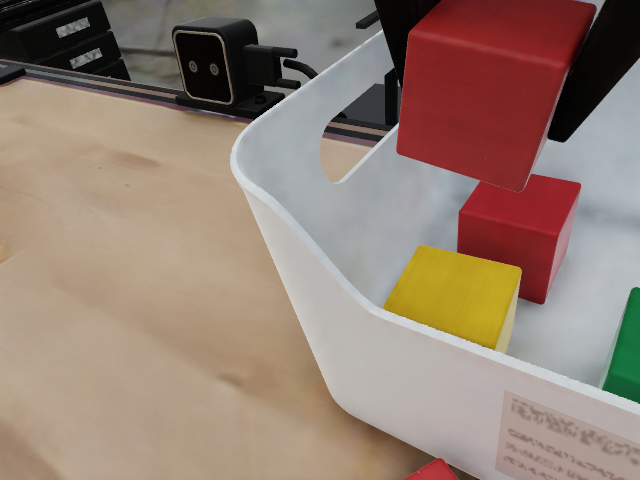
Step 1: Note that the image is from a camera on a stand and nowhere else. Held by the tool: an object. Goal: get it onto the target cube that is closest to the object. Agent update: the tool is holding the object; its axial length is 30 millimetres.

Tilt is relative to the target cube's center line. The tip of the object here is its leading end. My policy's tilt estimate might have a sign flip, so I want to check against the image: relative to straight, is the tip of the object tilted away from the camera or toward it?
The tip is tilted away from the camera.
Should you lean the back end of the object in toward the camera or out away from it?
away
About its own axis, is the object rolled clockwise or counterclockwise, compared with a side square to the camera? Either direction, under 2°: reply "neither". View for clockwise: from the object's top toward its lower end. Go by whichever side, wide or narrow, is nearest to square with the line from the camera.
Clockwise
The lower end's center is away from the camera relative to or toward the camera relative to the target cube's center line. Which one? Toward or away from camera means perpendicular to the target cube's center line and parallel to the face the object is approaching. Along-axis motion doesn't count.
Away
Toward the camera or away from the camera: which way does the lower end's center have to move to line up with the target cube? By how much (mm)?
Toward, 15.2 mm
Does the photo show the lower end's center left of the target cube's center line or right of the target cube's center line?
Right
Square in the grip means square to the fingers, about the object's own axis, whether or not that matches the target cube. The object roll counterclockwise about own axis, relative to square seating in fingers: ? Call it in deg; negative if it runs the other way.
-1
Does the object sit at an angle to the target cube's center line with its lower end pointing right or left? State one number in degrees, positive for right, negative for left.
-8
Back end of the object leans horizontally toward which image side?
Right
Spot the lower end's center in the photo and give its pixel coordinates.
(476, 140)
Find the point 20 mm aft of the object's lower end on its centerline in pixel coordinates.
(494, 63)
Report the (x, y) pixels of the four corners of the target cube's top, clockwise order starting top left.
(418, 241), (523, 265), (495, 347), (377, 311)
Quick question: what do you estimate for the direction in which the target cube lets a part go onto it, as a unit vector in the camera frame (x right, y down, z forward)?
[0.13, 0.77, 0.62]
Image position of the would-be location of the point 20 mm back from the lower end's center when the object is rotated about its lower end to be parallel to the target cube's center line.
(481, 58)
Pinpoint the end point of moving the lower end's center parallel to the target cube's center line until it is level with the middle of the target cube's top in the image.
(468, 252)
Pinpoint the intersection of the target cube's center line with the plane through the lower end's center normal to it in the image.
(457, 173)
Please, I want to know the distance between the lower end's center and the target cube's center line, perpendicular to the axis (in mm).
15.6 mm
